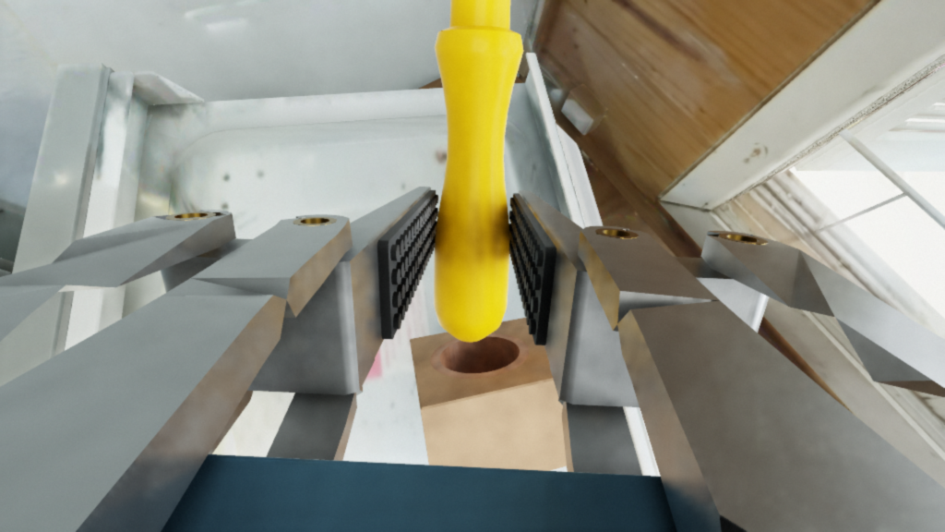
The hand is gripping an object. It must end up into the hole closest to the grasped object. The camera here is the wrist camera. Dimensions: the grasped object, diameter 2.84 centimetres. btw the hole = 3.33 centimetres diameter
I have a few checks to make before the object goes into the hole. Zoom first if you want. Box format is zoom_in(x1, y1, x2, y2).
zoom_in(220, 0, 690, 470)
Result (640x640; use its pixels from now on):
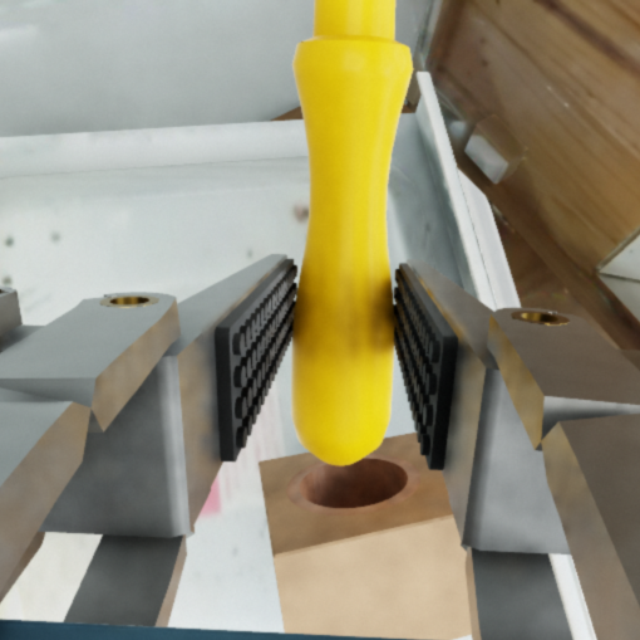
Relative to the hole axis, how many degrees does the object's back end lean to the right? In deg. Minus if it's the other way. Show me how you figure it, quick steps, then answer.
Leading end at (339, 450)
50 mm back along its center line: (343, 291)
If it were straight, that would be at (320, 282)
The difference has a component of 20.8 px to the right
At about 3.76 px/mm, that's 20.8 / 3.76 = 5.5 mm
Its back end leans asin(5.5 / 50) = 6° that way, so its leading end points to the left
Final answer: +6
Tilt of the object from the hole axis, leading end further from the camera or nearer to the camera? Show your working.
If it were straight, the object would be seen about 68° from end-on
It's seen about 53° from end-on
Its back end leans 68 - 53 = 15° nearer to the camera, so its leading end points further from the camera
Final answer: further
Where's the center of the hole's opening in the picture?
(353, 480)
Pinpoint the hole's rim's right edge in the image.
(407, 474)
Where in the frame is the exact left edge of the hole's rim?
(299, 487)
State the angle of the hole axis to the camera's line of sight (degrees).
64°
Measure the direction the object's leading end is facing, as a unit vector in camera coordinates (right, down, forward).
[-0.02, 0.89, 0.46]
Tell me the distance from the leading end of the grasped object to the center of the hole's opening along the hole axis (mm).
11.0 mm
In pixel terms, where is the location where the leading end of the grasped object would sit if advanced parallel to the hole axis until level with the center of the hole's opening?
(343, 484)
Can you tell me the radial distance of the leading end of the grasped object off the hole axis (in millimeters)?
3.6 mm
